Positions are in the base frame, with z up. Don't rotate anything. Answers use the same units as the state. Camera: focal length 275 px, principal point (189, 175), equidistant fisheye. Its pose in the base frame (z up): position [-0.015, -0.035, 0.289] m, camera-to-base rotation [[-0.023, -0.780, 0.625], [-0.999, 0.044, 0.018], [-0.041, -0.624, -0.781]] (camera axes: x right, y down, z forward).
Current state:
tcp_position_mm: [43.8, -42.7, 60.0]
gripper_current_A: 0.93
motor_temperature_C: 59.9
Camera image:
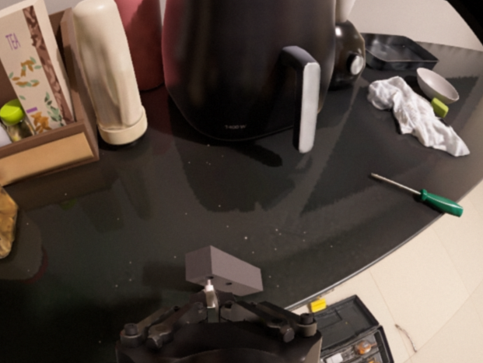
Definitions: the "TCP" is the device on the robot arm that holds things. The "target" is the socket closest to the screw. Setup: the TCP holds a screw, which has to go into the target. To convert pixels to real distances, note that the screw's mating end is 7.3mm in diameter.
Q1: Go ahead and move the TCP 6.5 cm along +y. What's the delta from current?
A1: [0.0, 65.0, 0.0]
